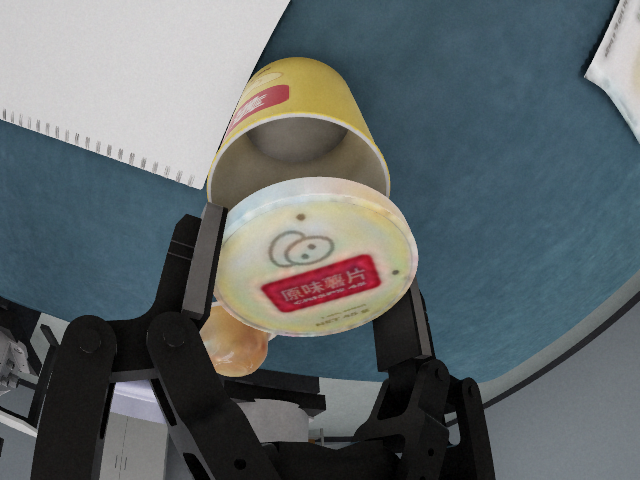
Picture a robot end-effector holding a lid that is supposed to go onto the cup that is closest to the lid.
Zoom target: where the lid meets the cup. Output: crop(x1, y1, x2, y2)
crop(140, 70, 490, 420)
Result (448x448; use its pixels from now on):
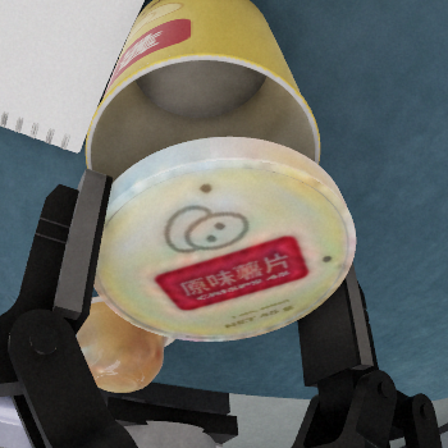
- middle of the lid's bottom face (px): (221, 247)
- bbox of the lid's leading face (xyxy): [90, 137, 345, 319]
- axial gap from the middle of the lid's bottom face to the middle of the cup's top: 18 mm
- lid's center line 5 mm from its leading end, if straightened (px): (222, 261)
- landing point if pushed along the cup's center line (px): (218, 203)

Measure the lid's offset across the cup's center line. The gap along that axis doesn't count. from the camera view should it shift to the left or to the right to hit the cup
to the left

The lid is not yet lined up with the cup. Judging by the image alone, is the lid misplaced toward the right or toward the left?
Toward the right

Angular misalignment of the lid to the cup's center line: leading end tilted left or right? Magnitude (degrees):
left, 2 deg

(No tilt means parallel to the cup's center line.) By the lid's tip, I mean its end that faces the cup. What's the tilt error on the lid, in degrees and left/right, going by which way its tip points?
2° left

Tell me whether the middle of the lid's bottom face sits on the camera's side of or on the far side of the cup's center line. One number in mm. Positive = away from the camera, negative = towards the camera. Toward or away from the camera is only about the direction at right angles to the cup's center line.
15
